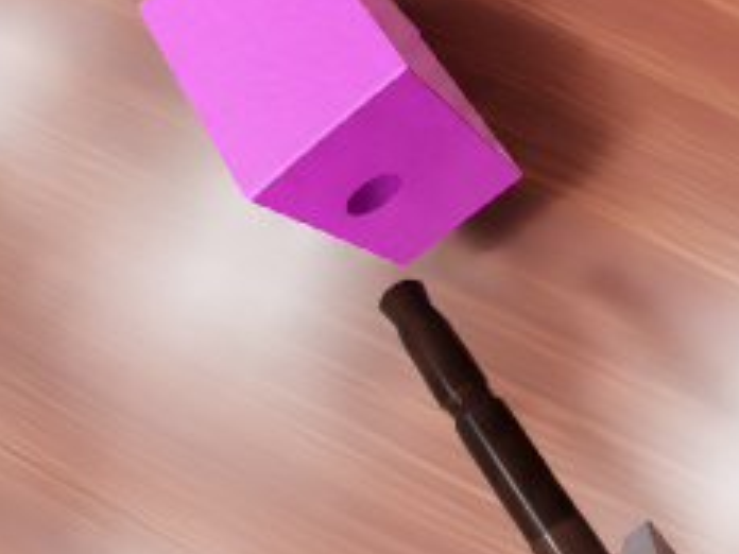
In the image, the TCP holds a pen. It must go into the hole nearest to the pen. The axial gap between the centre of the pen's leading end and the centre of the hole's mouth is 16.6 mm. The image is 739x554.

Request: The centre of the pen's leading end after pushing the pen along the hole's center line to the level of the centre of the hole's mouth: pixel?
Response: (347, 212)
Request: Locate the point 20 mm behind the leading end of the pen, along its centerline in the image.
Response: (465, 395)
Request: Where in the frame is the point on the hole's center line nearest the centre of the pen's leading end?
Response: (426, 275)
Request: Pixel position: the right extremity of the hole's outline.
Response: (401, 177)
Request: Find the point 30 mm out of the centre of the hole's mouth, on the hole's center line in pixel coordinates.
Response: (472, 344)
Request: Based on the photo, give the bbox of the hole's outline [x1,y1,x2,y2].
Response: [345, 173, 401, 215]
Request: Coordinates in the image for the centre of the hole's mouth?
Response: (373, 194)
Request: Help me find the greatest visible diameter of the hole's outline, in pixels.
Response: 64
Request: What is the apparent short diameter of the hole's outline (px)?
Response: 28
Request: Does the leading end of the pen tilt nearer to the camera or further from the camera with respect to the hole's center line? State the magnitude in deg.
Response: 7.7° further
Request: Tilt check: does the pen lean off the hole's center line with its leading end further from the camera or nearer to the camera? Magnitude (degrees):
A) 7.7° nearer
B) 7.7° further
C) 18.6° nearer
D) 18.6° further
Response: B
